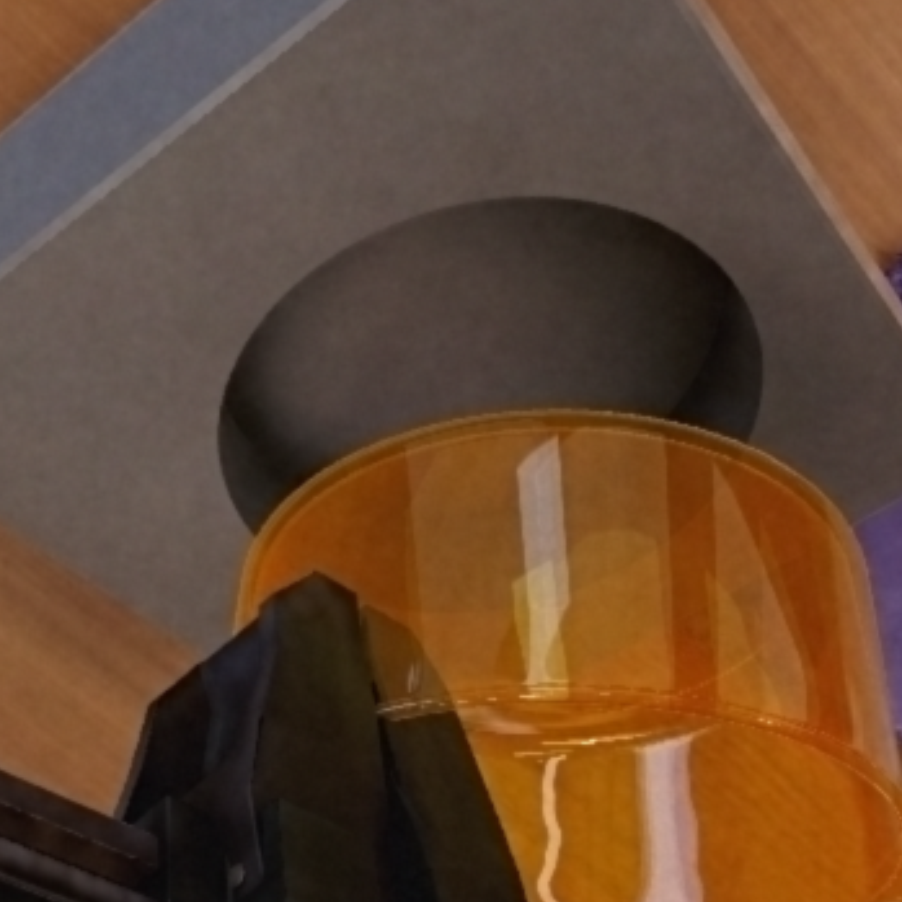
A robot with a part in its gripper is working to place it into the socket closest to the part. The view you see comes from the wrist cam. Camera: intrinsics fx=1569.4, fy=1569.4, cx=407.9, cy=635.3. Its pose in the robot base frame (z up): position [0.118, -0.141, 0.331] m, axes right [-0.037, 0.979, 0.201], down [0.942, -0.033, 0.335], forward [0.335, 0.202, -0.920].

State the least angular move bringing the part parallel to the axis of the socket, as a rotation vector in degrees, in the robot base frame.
[-7, -10, 4]
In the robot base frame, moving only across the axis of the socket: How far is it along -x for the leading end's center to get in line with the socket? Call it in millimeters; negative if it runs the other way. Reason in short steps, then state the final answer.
Move right ≈ -2.1 mm, along [-0.29, 0.94, 0.19]
Move to the far side ≈ 7.0 mm, along [0.82, 0.35, -0.46]
x: -2.1 × -0.29 + 7.0 × 0.82 = 6.3 mm
=> -6.3
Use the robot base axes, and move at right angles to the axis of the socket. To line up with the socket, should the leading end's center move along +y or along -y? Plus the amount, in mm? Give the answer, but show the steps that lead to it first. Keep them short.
Move right ≈ -2.1 mm, along [-0.29, 0.94, 0.19]
Move to the far side ≈ 7.0 mm, along [0.82, 0.35, -0.46]
y: -2.1 × 0.94 + 7.0 × 0.35 = 0.5 mm
=> 0.5 mm +y
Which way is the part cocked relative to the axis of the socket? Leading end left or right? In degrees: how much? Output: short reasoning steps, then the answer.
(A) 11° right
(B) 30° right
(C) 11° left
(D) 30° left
Leading end at [548, 596]
30 mm back along its center line: [551, 802]
If it were straight, that would be at [595, 782]
The difference has a component of 48.1 px left
At about 8.3 px/mm, that's 48.1 / 8.3 = 5.8 mm
Its tail end leans asin(5.8 / 30) = 11° that way, so its leading end points right
=> A
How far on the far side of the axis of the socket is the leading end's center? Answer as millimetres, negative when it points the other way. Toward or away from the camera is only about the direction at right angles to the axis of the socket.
-7.0
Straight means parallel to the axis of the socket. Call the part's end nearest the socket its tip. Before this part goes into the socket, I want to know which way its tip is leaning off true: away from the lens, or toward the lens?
Toward the lens
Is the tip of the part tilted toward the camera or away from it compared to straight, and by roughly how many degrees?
Toward the camera, 6°
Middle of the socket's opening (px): [493, 432]
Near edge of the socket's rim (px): [436, 209]
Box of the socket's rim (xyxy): [217, 196, 762, 612]
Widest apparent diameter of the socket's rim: 554 px
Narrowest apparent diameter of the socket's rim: 402 px
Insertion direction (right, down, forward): [-0.13, -0.76, 0.64]
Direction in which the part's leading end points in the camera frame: [0.04, -0.85, 0.52]
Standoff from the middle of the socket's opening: 40.1 mm
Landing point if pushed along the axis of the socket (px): [498, 395]
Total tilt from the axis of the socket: 13°
